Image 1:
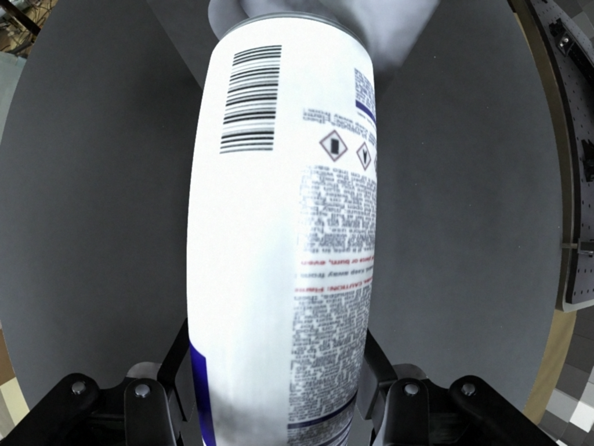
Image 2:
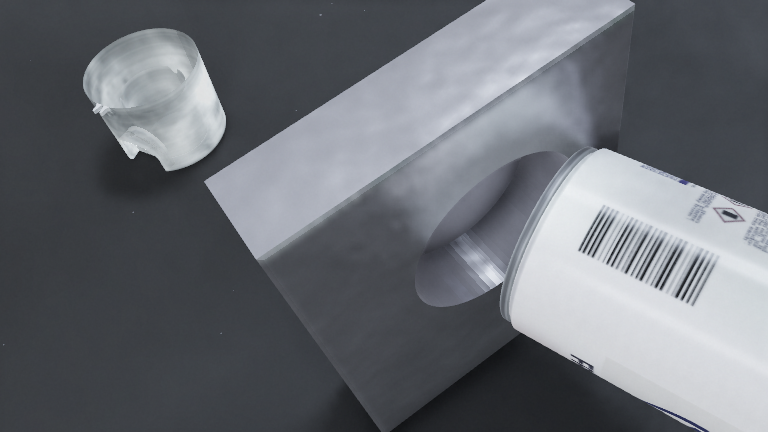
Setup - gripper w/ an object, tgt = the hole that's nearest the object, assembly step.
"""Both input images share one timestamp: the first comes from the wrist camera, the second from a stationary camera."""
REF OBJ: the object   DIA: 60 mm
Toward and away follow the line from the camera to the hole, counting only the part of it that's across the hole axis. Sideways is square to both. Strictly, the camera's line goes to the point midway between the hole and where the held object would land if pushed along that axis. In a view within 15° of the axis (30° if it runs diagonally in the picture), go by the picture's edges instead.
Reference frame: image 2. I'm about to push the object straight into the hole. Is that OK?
Not yet. Swing the object's rear end 18° down in the image and 9° toward the camera, pivoting on its leading end. Move the object 10.7 mm down in the image and 4.5 mm toward the camera. Then push it straight in.
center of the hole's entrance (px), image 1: [274, 38]
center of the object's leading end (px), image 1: [291, 63]
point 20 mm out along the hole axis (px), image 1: [252, 73]
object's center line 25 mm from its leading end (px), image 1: [287, 120]
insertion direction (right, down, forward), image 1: [0.38, -0.92, 0.05]
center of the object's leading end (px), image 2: [548, 234]
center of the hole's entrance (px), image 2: [497, 233]
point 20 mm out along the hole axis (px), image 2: [541, 278]
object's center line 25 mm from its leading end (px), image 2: [626, 272]
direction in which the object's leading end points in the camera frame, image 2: [-0.79, -0.42, 0.44]
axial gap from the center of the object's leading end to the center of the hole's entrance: 9.9 mm
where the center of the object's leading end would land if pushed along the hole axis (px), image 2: [526, 213]
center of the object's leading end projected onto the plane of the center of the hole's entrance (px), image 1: [301, 46]

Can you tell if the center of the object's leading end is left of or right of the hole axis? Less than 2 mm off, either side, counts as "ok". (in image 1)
right

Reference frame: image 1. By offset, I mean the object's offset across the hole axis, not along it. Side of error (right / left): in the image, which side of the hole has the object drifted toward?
Right
